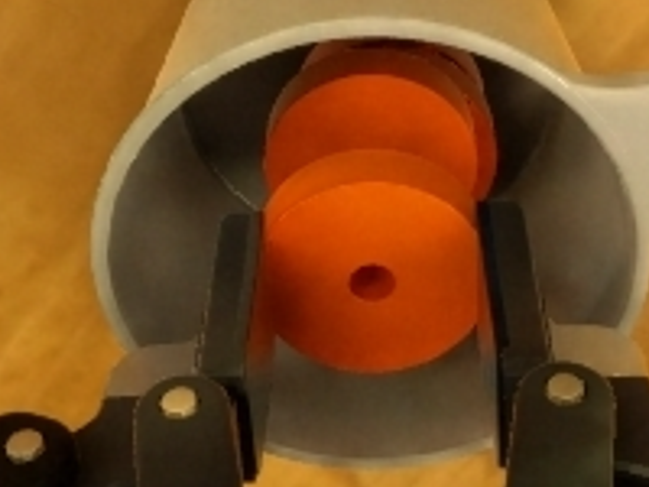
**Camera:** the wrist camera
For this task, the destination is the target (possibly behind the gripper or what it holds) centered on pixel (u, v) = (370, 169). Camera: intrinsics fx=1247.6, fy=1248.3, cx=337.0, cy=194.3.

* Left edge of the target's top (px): [263, 171]

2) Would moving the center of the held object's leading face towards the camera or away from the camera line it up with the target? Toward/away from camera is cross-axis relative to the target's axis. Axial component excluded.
Towards

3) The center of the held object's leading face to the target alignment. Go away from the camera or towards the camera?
Towards
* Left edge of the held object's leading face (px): [257, 247]
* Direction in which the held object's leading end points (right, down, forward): [0.01, -0.56, 0.83]
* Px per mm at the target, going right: 5.9
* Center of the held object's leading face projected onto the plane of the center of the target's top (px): [369, 178]
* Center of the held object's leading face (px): [371, 244]
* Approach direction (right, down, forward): [0.01, -0.56, 0.83]
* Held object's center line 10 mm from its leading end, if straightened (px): [372, 283]
